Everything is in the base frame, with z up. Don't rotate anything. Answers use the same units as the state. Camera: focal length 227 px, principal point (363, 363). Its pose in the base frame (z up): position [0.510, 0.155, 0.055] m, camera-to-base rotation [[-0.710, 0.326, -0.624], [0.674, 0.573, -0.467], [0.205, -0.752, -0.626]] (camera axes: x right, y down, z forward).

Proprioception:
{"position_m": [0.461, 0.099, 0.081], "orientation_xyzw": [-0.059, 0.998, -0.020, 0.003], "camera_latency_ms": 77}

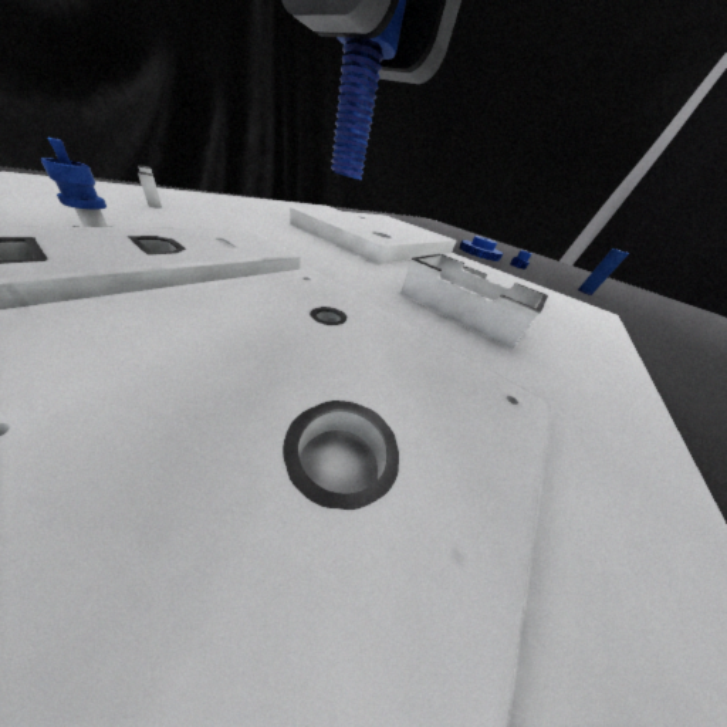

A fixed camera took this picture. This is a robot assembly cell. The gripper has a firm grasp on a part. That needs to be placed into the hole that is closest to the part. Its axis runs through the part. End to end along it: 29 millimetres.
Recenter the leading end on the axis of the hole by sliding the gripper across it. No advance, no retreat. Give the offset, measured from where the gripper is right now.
[0.002, 0.002, 0.000]
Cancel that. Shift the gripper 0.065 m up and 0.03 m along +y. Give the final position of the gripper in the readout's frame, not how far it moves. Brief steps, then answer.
Now at [0.461, 0.099, 0.081]
Move by [0.000, 0.030, 0.065]
x: 0.461 + 0.000 = 0.461
y: 0.099 + 0.030 = 0.129
z: 0.081 + 0.065 = 0.146
=> [0.461, 0.129, 0.146]
